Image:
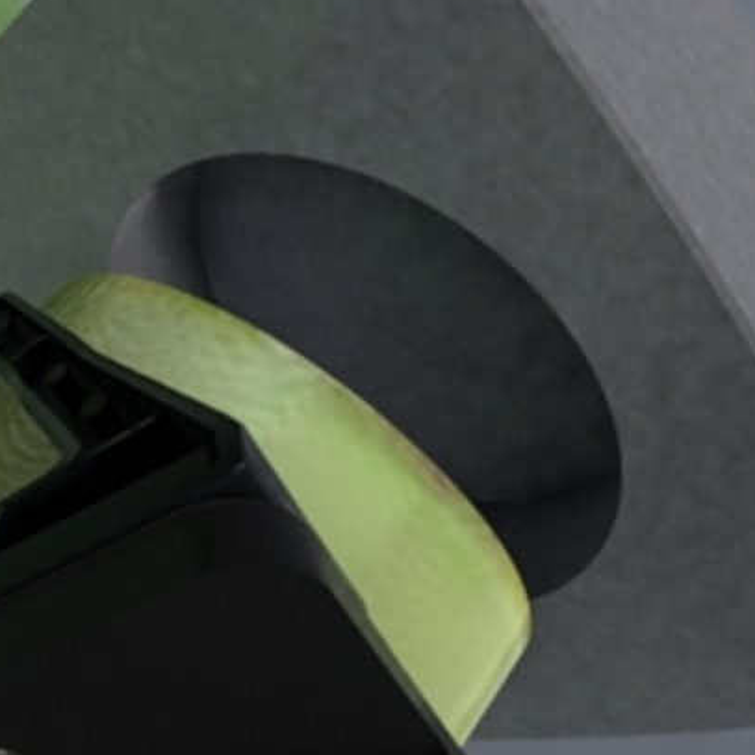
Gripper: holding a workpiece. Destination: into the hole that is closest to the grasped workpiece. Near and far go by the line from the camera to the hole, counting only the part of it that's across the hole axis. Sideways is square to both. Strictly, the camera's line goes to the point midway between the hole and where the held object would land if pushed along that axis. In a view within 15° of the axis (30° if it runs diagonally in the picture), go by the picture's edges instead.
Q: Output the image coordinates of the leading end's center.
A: (273, 488)
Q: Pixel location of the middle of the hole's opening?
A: (341, 411)
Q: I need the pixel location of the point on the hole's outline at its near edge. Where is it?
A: (474, 234)
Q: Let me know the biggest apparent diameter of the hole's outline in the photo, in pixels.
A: 581 px
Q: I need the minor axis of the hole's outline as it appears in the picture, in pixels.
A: 364 px
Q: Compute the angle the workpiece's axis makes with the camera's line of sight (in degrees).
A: 71°
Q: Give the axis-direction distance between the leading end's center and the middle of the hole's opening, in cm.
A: 1.5 cm
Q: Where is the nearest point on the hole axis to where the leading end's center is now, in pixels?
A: (289, 478)
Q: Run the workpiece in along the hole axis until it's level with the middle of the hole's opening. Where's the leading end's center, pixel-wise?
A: (325, 423)
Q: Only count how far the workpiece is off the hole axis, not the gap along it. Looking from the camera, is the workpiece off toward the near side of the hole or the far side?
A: Far side
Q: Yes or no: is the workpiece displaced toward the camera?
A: No
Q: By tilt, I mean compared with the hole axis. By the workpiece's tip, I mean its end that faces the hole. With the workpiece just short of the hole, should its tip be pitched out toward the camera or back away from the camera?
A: Back away from the camera
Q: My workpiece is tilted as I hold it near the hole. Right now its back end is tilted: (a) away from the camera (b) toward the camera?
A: a
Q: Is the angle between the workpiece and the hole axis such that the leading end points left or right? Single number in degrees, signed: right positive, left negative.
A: 0
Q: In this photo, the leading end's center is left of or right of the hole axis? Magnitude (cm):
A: Left, 0.1 cm
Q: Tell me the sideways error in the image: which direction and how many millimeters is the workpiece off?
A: Left, 1 mm
